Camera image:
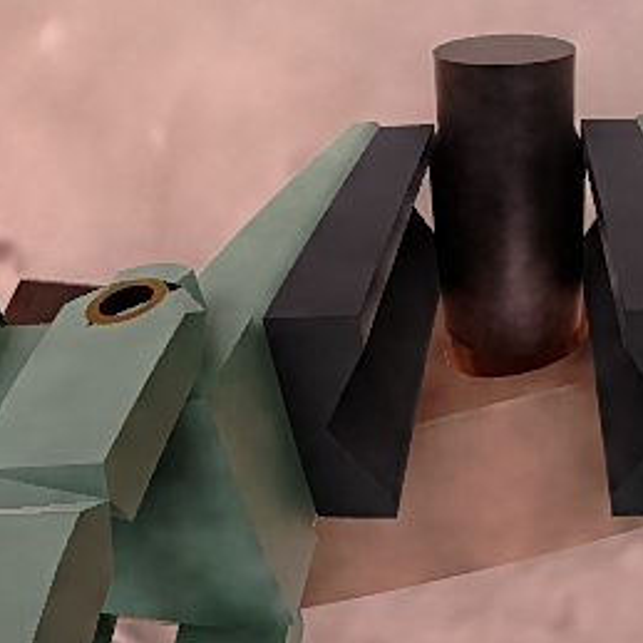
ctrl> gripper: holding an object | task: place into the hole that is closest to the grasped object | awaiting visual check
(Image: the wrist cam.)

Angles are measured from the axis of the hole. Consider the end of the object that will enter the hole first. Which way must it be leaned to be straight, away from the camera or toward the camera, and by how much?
Toward the camera, 9.9°
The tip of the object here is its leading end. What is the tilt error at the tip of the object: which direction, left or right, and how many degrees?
Left, 9.8°
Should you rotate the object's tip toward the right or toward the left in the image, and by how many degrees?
Toward the right, 9.8°
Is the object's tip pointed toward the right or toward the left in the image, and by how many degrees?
Toward the left, 9.8°
